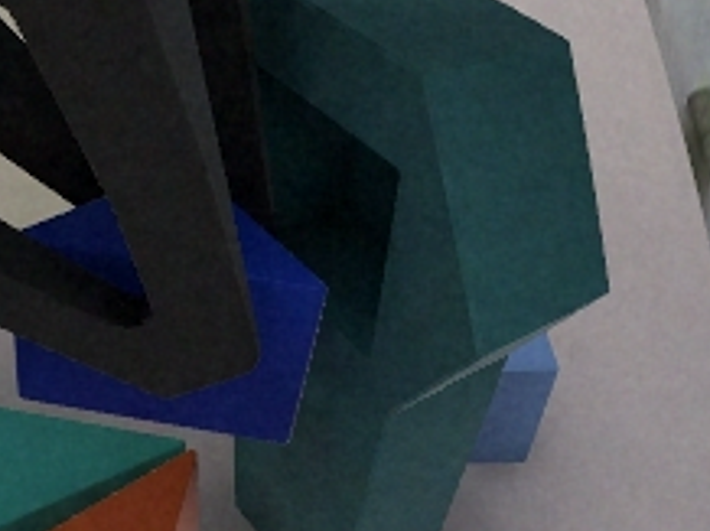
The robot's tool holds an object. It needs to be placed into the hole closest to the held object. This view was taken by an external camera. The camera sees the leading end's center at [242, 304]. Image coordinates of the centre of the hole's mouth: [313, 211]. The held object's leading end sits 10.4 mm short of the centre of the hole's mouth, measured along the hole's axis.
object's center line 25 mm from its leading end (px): [79, 381]
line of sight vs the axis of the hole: 59°
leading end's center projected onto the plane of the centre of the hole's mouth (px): [307, 278]
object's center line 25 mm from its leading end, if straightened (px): [70, 378]

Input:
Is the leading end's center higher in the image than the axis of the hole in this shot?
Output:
no

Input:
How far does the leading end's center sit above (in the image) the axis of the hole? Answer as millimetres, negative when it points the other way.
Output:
-7.9

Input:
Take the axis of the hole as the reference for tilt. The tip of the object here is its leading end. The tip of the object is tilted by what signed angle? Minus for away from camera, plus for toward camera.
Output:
-6°

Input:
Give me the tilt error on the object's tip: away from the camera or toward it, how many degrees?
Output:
Away from the camera, 6°

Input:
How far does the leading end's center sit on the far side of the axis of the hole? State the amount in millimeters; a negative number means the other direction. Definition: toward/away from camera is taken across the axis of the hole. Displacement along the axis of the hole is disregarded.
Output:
8.0

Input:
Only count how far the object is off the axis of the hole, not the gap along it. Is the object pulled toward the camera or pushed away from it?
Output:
pushed

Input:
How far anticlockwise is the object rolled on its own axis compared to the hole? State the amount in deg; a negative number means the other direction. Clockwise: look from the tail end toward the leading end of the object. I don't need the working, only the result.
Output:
-5

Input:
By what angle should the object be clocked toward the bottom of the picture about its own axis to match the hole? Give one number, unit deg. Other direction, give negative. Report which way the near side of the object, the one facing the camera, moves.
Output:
-5
